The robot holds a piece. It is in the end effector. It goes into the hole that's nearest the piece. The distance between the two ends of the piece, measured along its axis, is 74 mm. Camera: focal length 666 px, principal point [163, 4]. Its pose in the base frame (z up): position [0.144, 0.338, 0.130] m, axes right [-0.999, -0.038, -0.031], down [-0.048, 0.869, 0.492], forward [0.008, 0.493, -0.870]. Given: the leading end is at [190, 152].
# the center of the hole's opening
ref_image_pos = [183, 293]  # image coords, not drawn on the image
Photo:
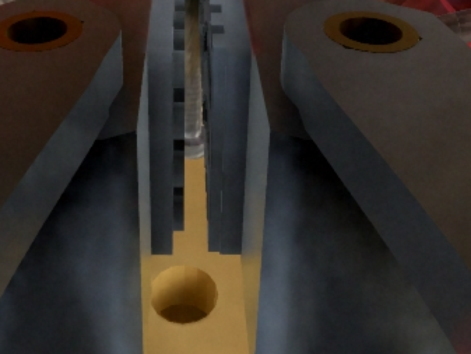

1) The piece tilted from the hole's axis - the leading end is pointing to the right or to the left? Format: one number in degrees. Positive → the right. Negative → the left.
1.4
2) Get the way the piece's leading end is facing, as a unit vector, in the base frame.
[-0.05, 0.99, 0.13]
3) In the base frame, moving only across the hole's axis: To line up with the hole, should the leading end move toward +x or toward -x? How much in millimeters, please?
+x, 0.5 mm
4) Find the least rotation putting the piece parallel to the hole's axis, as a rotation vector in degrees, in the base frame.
[-7, 0, -1]
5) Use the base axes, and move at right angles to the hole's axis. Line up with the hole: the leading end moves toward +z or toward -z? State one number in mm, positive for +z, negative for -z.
8.4
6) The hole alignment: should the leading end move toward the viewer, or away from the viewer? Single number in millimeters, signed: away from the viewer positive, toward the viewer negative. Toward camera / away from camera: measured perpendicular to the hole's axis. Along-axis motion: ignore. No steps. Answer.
-8.4
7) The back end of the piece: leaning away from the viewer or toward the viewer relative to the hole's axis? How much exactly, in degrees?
Away, 7.2°
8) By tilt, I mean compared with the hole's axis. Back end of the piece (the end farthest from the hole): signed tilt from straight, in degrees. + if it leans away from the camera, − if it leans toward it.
7.2°
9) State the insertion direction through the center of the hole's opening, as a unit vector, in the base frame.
[-0.03, 1.00, 0.00]
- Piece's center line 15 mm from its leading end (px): [191, 77]
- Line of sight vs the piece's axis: 55.3°
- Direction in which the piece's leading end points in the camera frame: [0.01, 0.93, 0.38]
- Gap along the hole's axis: 27.1 mm
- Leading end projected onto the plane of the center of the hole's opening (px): [186, 256]
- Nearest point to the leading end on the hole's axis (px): [187, 186]
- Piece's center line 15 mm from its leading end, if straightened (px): [193, 83]
